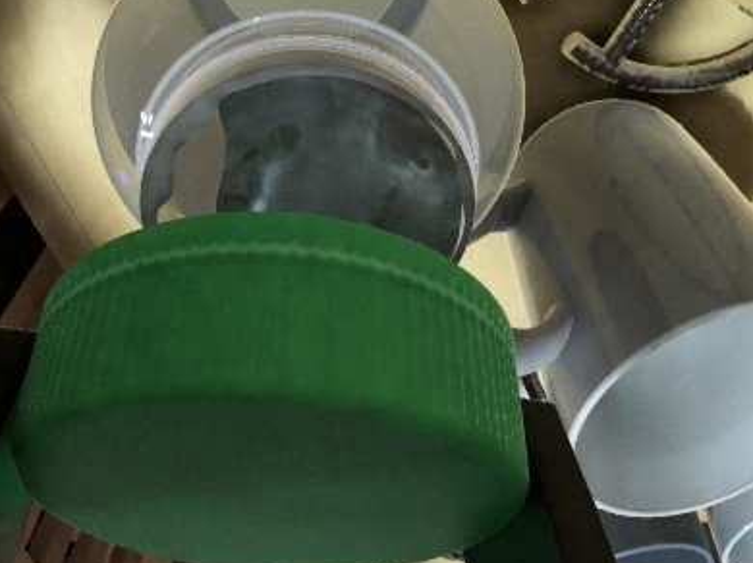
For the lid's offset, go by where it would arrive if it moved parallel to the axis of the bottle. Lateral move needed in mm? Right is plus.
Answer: 3.5 mm
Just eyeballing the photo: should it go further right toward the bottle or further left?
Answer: It should go further right.
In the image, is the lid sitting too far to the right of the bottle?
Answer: No
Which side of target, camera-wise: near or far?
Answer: Far.
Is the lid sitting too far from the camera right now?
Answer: Yes
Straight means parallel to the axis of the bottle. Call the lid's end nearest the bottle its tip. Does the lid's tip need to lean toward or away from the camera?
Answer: It needs to lean away from the camera.
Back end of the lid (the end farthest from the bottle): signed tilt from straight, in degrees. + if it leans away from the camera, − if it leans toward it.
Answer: 14°
